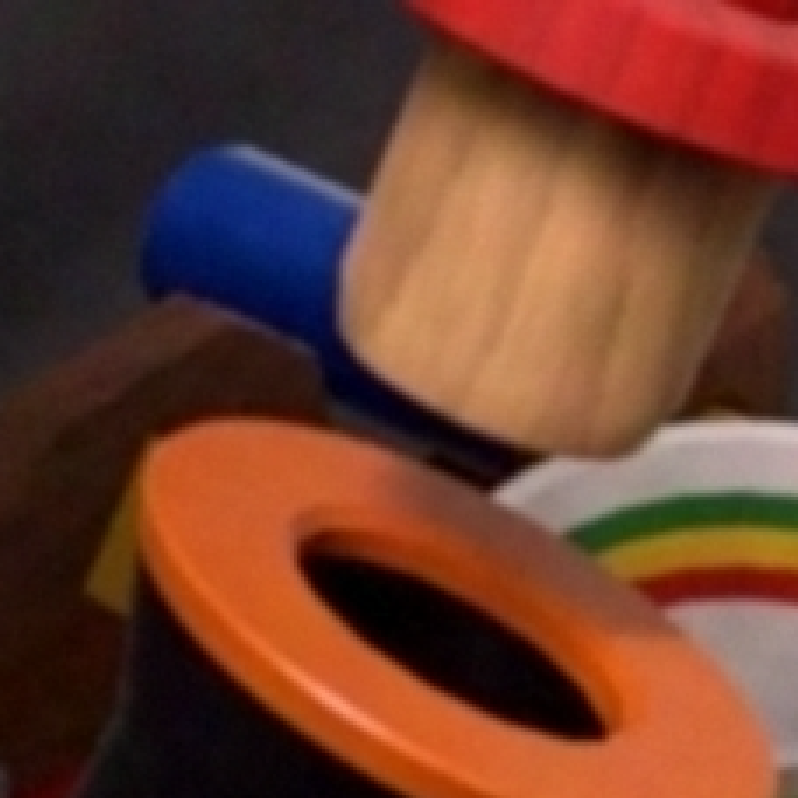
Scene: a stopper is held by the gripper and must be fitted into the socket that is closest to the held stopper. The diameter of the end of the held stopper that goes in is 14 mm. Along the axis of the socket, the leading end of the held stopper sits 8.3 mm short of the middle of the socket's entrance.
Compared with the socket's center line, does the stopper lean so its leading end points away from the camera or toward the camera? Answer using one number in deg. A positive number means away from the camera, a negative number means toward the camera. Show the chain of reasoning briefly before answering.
If it were straight, the stopper would be seen about 71° from end-on
It's seen about 74° from end-on
Its rear end leans 74 - 71 = 3° away from the camera, so its leading end points toward the camera
Answer: -3
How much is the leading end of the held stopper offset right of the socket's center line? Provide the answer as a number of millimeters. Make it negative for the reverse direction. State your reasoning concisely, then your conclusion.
Leading end at (489, 388), socket at (469, 621)
Gap along the axis ≈ 8.3 mm
Pushed straight in, it lands at (390, 568)
Its miss has a component of 94.2 px left
Scale that way ≈ 25.65 px/mm
Offset = 94.2 / 25.65 = 3.7 mm
Answer: -3.7
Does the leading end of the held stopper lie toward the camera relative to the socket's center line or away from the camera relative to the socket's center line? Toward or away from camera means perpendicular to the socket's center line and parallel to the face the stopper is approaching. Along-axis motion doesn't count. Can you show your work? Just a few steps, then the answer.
Leading end at (489, 388), socket at (469, 621)
Gap along the axis ≈ 8.3 mm
Pushed straight in, it lands at (390, 568)
Its miss has a component of 7.1 px away from the camera
Scale that way ≈ 9.26 px/mm
Offset = 7.1 / 9.26 = 0.8 mm
Answer: away
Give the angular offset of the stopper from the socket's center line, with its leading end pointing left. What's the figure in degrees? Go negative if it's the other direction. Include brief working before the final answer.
Leading end at (489, 388)
10 mm back along its center line: (590, 148)
If it were straight, that would be at (614, 163)
The difference has a component of 28.7 px left
At about 26.82 px/mm, that's 28.7 / 26.82 = 1.1 mm
Its rear end leans asin(1.1 / 10) = 6° that way, so its leading end points right
Answer: -6
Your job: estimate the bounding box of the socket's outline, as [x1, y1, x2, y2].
[300, 512, 635, 734]
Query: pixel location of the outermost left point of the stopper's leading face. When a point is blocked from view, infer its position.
(330, 318)
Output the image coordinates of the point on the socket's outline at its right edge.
(635, 715)
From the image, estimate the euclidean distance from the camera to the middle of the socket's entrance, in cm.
19.3 cm
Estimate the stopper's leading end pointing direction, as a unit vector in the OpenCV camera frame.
[-0.36, 0.82, 0.44]
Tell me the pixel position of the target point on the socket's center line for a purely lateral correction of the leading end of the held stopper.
(570, 442)
